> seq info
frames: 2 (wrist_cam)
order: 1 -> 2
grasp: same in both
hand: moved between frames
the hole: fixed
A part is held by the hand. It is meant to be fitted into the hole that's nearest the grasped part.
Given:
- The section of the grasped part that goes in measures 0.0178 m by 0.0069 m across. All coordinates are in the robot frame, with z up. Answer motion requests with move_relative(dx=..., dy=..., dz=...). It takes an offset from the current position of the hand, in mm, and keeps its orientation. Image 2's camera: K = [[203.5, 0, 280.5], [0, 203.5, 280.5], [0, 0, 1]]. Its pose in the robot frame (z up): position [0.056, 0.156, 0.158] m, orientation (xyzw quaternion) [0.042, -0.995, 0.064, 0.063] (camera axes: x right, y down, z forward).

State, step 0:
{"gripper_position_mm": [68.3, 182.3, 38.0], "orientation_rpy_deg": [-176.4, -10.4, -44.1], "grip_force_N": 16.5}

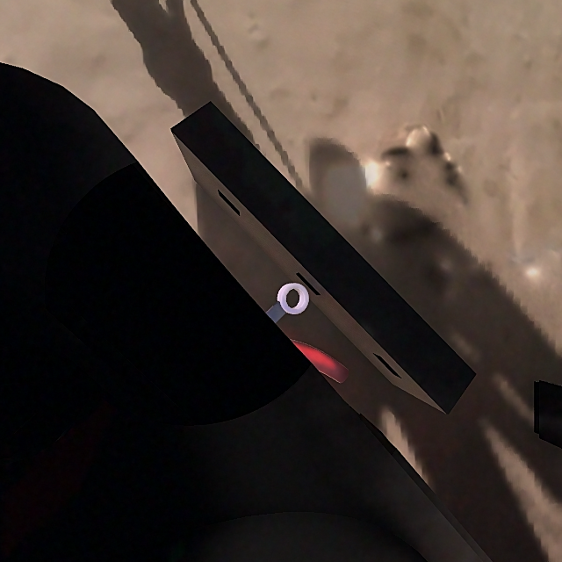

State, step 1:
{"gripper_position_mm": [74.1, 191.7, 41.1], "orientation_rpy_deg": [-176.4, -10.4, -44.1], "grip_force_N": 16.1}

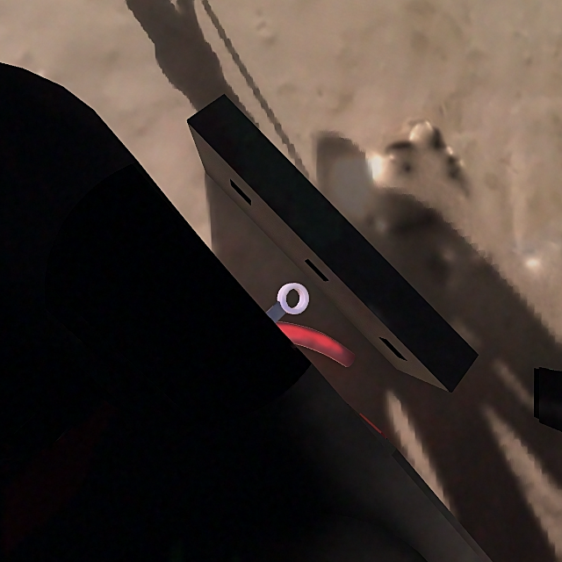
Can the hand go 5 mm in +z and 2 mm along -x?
move_relative(dx=-2.0, dy=0.0, dz=5.0)
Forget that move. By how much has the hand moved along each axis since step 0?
[5.8, 9.4, 3.1]
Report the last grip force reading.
16.1 N
